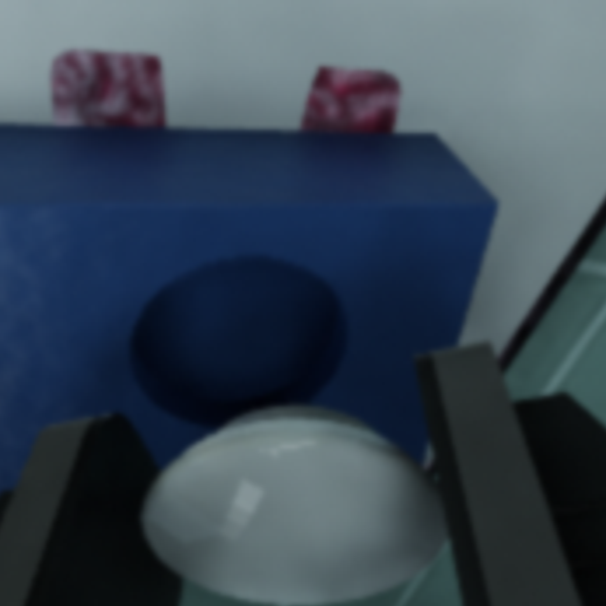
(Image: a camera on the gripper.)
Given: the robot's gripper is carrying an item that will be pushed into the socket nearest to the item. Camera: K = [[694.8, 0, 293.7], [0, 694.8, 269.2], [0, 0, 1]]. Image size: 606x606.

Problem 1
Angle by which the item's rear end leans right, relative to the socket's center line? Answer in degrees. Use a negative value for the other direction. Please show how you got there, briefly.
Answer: Leading end at x=296, y=465
10 mm back along its center line: x=295, y=557
If it were straight, that would be at x=317, y=549
The difference has a component of 23.1 px left
At about 10.87 px/mm, that's 23.1 / 10.87 = 2.1 mm
Its rear end leans asin(2.1 / 10) = 12° that way, so its leading end points right
=> -12

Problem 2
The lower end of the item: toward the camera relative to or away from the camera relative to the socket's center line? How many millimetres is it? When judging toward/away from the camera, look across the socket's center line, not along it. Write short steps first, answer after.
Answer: Leading end at x=296, y=465, socket at x=241, y=349
Gap along the axis ≈ 34.8 mm
Pushed straight in, it lands at x=250, y=278
Its miss has a component of 66.9 px toward the camera
Scale that way ≈ 5.29 px/mm
Offset = 66.9 / 5.29 = 12.6 mm
=> Toward, 12.6 mm

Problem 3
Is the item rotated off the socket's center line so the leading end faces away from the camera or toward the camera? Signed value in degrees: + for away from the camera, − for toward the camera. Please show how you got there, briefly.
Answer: If it were straight, the item would be seen about 50° from end-on
It's seen about 55° from end-on
Its rear end leans 55 - 50 = 5° away from the camera, so its leading end points toward the camera
=> -5
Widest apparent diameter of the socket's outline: 220 px
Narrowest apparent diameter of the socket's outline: 168 px
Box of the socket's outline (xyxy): [129, 256, 347, 427]
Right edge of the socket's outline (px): x=347, y=324
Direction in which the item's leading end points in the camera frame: [0.01, -0.64, 0.77]
